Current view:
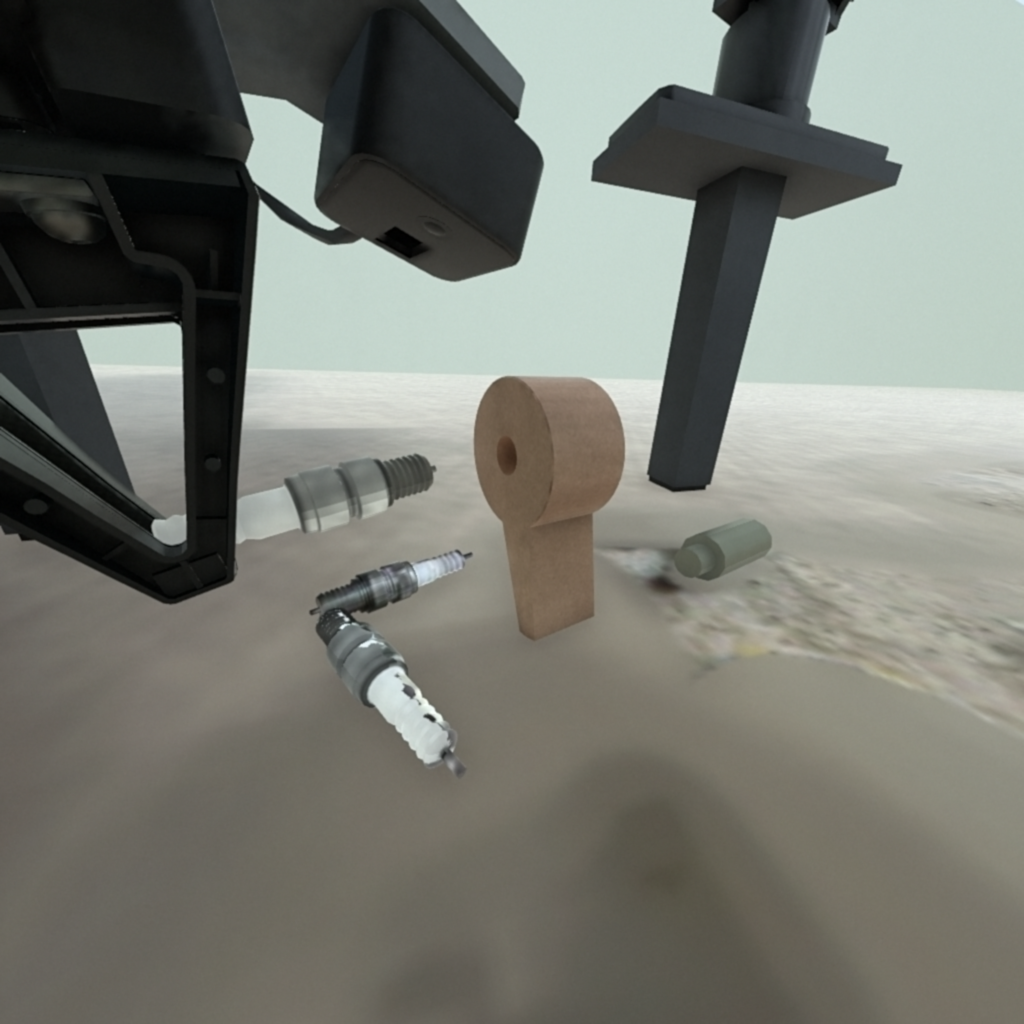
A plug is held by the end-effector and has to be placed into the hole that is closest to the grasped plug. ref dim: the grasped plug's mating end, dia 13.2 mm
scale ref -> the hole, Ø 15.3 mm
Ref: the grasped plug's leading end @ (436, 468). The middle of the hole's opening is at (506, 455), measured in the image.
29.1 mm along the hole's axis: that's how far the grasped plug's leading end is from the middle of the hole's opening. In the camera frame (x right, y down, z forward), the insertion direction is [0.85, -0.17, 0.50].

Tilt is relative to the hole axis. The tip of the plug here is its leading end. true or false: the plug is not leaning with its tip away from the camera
false
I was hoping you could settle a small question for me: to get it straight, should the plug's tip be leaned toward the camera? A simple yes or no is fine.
Yes
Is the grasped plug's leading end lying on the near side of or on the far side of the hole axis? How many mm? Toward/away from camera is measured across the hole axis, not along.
Near side, 0.3 mm
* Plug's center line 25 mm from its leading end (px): (365, 487)
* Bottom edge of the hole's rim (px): (508, 475)
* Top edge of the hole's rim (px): (504, 435)
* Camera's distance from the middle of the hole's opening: 14.6 cm
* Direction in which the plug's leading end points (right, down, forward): [0.77, -0.31, 0.57]
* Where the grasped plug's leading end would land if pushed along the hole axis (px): (507, 460)
